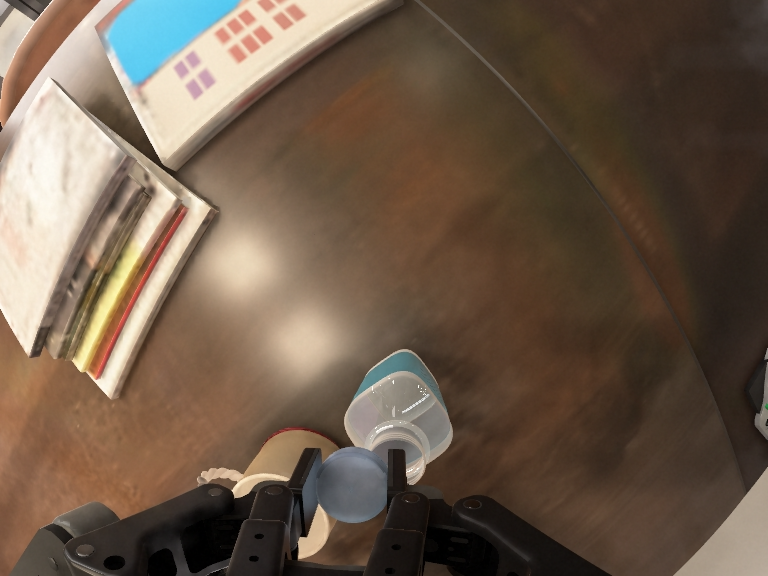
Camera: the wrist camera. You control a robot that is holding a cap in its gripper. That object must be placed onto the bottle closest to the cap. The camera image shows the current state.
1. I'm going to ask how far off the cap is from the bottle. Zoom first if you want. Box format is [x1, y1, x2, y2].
[280, 316, 540, 576]
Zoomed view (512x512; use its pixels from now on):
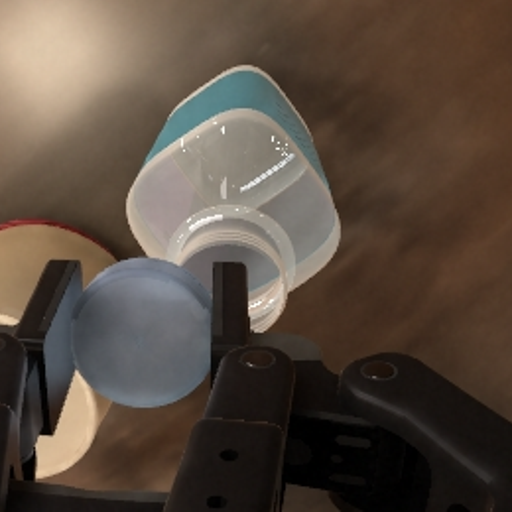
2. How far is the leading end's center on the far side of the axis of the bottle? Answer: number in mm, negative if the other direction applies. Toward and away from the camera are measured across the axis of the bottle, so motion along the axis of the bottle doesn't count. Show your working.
Leading end at (147, 324), bottle at (228, 293)
Gap along the axis ≈ 8.5 mm
Pushed straight on, it lands at (151, 307)
Its miss has a component of 27.5 px away from the camera
Scale that way ≈ 3.8 px/mm
Offset = 27.5 / 3.8 = 7.2 mm
So: +7.2
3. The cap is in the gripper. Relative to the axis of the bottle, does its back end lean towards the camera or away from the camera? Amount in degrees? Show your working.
Leading end at (147, 324)
10 mm back along its center line: (143, 334)
If it were straight, that would be at (140, 345)
The difference has a component of 10.4 px towards the camera
At about 4.01 px/mm, that's 10.4 / 4.01 = 2.6 mm
Its back end leans asin(2.6 / 10) = 15° that way, so its leading end points away from the camera
So: towards, 15°
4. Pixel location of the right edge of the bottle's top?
(286, 302)
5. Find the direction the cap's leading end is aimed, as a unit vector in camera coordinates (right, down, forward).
[0.00, 0.27, 0.96]
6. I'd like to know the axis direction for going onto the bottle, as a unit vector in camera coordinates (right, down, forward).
[0.06, 0.01, 1.00]
